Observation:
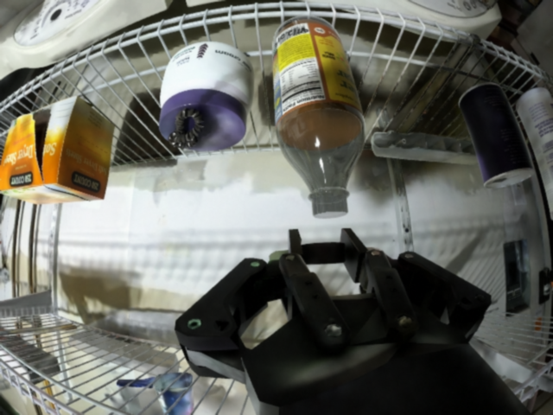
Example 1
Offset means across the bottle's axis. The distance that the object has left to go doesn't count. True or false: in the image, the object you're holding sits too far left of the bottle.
True
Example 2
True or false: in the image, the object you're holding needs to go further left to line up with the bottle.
False
